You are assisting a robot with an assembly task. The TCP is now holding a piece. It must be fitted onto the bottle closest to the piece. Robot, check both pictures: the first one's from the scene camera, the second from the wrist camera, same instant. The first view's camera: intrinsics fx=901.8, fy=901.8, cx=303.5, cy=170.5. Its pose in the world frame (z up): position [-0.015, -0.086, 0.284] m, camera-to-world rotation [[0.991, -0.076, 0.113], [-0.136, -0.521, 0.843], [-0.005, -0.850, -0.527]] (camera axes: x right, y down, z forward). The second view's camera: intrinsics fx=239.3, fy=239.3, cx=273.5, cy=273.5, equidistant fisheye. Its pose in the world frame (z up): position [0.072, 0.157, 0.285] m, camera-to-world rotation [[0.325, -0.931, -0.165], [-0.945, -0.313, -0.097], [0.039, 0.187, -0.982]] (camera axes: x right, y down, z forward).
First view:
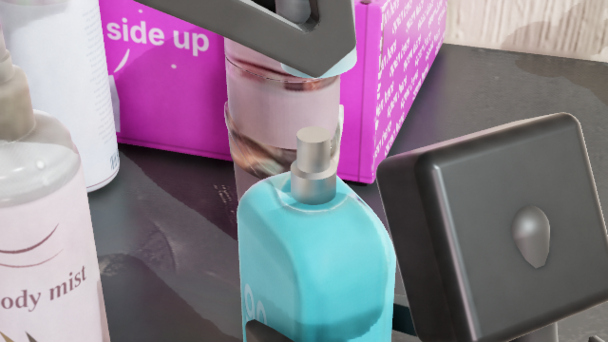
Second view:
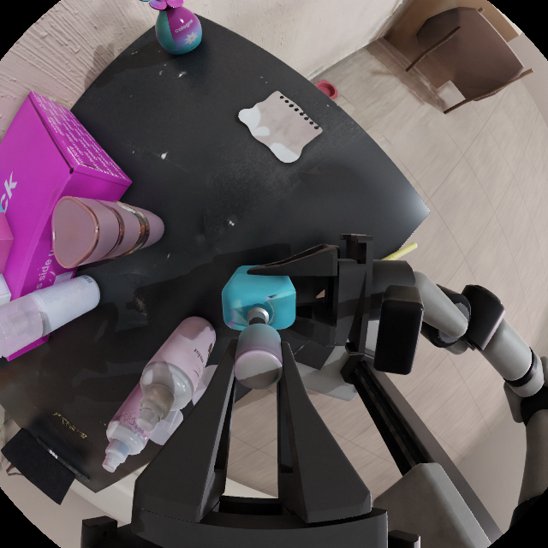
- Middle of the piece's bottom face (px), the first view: (318, 60)
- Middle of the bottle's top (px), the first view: (313, 134)
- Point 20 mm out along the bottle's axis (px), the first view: (313, 72)
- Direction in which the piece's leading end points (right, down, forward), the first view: [0.07, 0.84, 0.54]
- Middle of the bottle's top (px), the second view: (257, 324)
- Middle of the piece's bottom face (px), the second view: (259, 342)
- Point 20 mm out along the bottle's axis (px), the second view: (256, 339)
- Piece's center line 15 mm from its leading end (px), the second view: (258, 359)
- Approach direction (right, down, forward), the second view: [-0.04, -0.19, 0.98]
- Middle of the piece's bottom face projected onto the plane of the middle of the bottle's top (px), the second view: (260, 323)
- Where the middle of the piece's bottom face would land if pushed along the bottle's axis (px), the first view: (318, 136)

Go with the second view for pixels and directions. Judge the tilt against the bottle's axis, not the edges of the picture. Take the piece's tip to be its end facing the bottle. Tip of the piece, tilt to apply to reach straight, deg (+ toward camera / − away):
-4°

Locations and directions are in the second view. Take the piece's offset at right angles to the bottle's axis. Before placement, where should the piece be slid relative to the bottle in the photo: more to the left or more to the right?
It should be slid more to the left.

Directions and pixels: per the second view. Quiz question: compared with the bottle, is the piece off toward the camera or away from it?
Toward it

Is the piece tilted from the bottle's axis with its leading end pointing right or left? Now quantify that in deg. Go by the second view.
1 deg right
